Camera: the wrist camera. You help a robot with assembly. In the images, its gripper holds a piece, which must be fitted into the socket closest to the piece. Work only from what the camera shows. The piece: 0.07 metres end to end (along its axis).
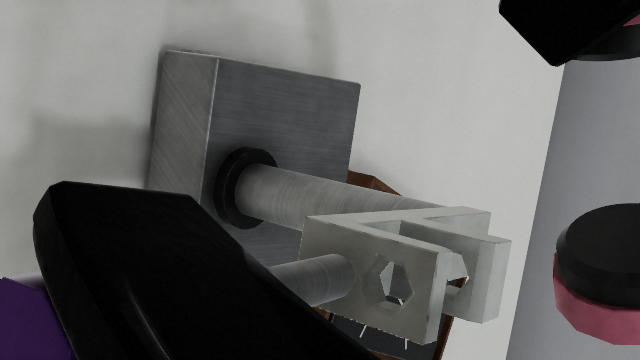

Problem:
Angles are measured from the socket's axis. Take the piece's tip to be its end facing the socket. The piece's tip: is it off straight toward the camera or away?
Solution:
Away, by 5.0°.

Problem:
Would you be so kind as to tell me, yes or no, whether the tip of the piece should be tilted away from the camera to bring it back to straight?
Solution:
No

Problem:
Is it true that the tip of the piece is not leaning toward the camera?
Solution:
Yes

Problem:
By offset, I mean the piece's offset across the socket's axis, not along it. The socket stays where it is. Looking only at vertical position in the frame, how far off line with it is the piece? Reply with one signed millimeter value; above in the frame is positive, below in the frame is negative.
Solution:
+3.6 mm

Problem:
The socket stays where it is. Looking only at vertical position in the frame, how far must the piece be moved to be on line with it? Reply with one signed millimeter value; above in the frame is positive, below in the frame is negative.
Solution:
-3.6 mm

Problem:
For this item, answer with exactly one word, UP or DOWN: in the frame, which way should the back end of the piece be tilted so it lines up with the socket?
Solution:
UP

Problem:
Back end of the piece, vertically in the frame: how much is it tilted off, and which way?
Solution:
2.3°, down

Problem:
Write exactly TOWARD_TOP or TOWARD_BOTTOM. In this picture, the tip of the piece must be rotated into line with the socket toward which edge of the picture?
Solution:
TOWARD_BOTTOM

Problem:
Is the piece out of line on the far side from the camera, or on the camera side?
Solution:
On the far side from the camera, 2.0 mm.
